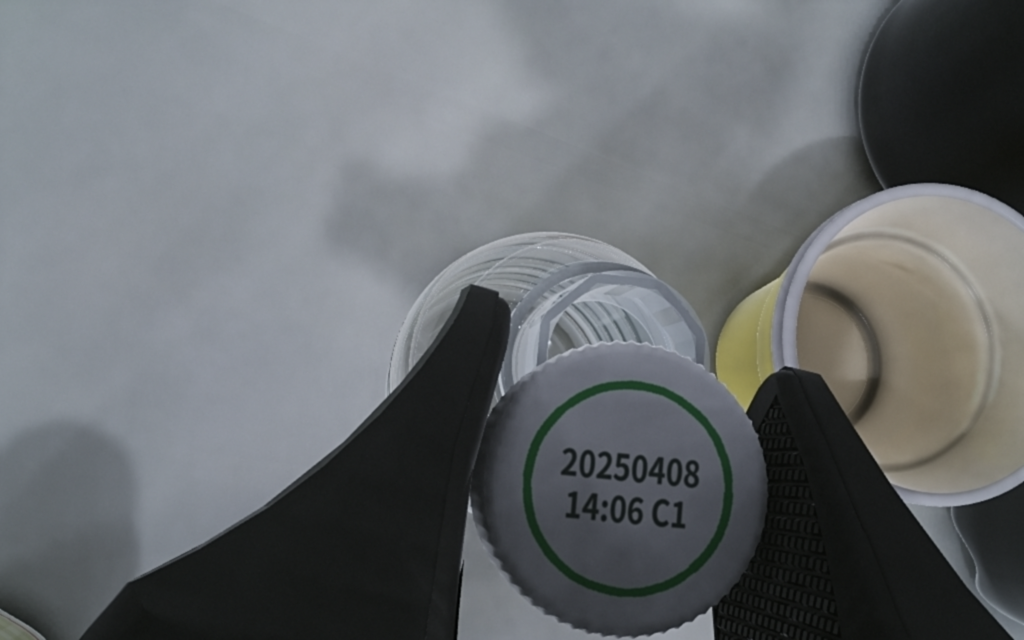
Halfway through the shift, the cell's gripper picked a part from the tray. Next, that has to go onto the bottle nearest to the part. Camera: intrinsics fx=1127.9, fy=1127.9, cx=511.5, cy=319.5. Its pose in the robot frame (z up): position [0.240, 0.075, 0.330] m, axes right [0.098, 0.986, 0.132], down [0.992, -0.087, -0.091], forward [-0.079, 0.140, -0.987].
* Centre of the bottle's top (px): [622, 359]
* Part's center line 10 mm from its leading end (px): [620, 486]
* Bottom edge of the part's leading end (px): [604, 623]
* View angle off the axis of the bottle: 13.6°
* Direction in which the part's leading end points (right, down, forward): [-0.11, 0.12, 0.99]
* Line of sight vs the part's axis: 10.8°
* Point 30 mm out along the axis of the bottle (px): [683, 345]
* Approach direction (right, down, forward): [-0.13, 0.09, 0.99]

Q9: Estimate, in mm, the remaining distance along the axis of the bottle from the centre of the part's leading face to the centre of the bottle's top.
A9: Unclear from nearly end-on: roughly 14 to 31 mm. A side view would help.
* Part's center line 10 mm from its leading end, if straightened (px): [622, 489]
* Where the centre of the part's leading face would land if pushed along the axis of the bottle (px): [564, 475]
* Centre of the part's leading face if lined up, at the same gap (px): [670, 348]

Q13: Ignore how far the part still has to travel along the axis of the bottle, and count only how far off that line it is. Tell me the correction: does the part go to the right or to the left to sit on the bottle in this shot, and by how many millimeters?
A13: To the right, 8.3 millimeters

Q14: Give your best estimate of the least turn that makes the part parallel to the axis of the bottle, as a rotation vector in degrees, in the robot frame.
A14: [-1, 2, 0]

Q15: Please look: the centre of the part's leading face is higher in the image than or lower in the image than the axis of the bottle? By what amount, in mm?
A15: Lower, 15.9 mm

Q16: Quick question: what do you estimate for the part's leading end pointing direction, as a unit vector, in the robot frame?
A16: [0.03, 0.02, -1.00]

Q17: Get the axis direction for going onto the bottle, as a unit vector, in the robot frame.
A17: [0.00, 0.00, -1.00]

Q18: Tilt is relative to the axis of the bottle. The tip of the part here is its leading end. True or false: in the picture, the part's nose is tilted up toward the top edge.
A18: False

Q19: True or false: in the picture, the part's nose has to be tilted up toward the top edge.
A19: True

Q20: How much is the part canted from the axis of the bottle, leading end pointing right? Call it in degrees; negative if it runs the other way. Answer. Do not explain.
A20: 1.4

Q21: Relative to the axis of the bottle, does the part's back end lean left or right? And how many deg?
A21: Left, 1.4°

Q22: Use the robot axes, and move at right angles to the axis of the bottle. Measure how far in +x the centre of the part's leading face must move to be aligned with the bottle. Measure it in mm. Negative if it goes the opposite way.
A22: -15.0
